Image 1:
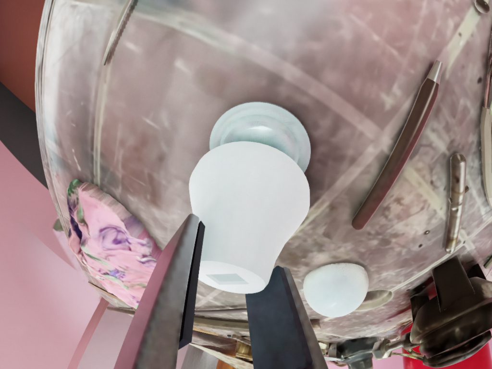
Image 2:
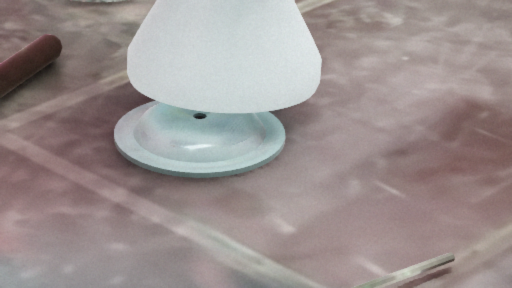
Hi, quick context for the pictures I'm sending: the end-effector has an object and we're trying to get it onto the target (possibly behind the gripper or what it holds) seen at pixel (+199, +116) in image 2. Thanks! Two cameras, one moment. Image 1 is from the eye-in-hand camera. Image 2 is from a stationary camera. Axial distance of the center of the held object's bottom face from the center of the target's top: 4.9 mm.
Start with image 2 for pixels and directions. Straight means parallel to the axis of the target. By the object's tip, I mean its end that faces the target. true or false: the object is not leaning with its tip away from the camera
true
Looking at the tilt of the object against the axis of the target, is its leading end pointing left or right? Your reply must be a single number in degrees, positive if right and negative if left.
-2
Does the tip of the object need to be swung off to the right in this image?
Yes.
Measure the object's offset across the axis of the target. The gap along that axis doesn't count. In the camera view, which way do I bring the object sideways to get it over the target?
To the left
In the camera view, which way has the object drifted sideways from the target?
To the right
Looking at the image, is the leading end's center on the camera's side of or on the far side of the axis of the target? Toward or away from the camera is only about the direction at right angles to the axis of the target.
far side
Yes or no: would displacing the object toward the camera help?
Yes
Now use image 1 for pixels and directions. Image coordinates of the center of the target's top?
(257, 157)
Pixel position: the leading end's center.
(250, 190)
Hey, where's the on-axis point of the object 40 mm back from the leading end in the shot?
(231, 263)
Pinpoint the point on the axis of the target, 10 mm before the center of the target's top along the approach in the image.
(253, 169)
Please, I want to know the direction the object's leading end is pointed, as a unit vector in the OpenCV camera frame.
[0.19, -0.66, 0.73]
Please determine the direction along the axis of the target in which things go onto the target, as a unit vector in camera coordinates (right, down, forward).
[0.18, -0.59, 0.79]
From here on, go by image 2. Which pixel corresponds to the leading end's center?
(223, 79)
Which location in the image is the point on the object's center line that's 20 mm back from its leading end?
(226, 16)
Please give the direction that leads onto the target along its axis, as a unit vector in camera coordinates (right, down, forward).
[-0.02, 0.89, 0.46]
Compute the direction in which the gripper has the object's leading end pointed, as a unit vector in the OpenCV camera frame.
[-0.05, 0.93, 0.37]
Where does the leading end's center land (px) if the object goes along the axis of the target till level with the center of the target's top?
(223, 94)
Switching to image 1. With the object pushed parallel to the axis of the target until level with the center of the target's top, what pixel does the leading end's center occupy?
(251, 185)
